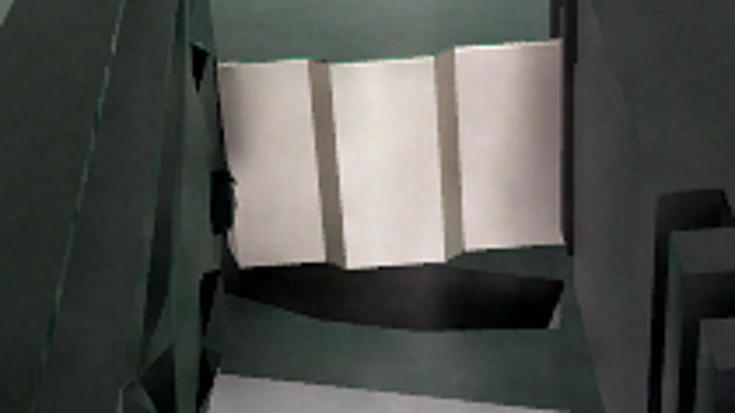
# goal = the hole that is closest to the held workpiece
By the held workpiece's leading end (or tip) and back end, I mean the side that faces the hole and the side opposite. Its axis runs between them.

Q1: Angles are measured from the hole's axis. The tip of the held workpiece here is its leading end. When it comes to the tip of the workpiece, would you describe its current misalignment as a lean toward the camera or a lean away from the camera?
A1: Toward

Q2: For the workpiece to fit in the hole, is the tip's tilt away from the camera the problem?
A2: No

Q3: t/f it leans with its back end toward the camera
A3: false

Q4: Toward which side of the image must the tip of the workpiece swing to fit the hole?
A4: Left

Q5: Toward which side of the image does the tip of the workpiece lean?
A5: Right

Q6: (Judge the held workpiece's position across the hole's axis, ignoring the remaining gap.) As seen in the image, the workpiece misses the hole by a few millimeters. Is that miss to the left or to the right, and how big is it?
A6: To the right, 0.6 mm

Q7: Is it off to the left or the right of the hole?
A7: right

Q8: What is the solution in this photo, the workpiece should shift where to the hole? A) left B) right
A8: A
